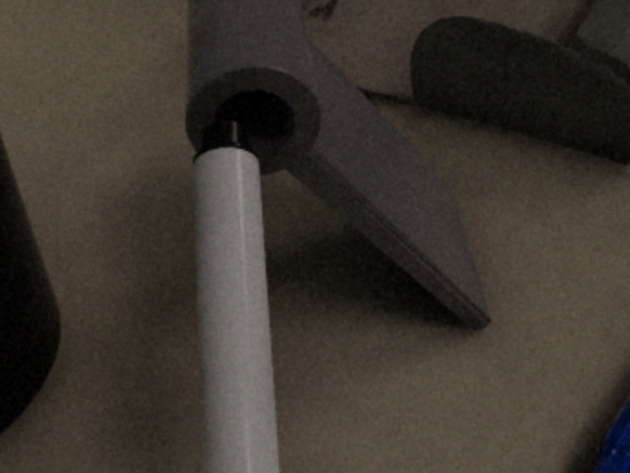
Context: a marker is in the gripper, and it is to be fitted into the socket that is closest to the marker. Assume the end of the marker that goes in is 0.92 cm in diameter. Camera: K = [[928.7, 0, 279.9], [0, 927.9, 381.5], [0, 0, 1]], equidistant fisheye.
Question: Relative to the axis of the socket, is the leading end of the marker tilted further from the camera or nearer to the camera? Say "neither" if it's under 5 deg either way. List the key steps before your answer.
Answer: If it were straight, the marker would be seen about 36° from end-on
It's seen about 57° from end-on
Its tail end leans 57 - 36 = 21° further from the camera, so its leading end points nearer to the camera
=> nearer
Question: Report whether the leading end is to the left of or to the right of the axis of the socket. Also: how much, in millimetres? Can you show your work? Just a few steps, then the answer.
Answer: Leading end at (224,133), socket at (253,124)
Gap along the axis ≈ 3.4 mm
Pushed straight in, it lands at (223,119)
Its miss has a component of 29.7 px to the left
Scale that way ≈ 6.86 px/mm
Offset = 29.7 / 6.86 = 4.3 mm
=> left, 4.3 mm
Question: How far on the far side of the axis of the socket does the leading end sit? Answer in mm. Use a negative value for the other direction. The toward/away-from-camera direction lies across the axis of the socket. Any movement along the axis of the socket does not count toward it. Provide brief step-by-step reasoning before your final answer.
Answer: Leading end at (224,133), socket at (253,124)
Gap along the axis ≈ 3.4 mm
Pushed straight in, it lands at (223,119)
Its miss has a component of 6.5 px nearer to the camera
Scale that way ≈ 5.53 px/mm
Offset = 6.5 / 5.53 = 1.2 mm
=> -1.2
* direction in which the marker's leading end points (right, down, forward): [-0.07, -0.95, 0.31]
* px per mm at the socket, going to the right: 6.8
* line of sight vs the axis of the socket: 35 deg
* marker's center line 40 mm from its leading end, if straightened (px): (234,342)
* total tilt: 21 deg
